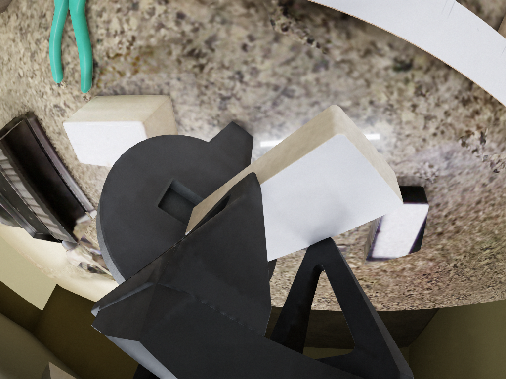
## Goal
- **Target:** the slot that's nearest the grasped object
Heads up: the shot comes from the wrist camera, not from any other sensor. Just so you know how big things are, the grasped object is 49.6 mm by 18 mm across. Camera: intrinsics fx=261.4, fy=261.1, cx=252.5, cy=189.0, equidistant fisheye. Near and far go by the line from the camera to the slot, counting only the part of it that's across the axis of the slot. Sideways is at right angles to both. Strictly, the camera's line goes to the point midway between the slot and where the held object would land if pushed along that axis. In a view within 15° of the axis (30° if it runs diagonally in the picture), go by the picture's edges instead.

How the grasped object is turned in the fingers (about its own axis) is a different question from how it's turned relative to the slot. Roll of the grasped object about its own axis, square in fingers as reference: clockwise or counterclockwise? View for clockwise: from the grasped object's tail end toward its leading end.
counterclockwise
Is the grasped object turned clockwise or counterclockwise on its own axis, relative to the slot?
counterclockwise
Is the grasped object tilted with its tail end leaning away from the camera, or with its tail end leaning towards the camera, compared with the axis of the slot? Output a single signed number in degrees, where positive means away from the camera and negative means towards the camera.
2.7
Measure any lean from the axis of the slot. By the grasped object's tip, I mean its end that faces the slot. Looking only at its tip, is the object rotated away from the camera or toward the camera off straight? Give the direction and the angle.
Toward the camera, 2.7°
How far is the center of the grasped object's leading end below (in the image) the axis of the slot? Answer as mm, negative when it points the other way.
19.1
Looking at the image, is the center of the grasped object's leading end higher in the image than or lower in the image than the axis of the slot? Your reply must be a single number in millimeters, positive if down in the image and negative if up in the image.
19.1
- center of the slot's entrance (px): x=202, y=216
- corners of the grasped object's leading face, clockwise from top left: x=192, y=209, x=254, y=243, x=250, y=267, x=183, y=234
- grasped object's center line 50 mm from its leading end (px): x=281, y=209
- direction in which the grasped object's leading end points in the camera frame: [-0.65, 0.42, 0.63]
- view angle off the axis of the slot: 35.8°
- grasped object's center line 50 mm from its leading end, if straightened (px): x=275, y=207
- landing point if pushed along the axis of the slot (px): x=217, y=242
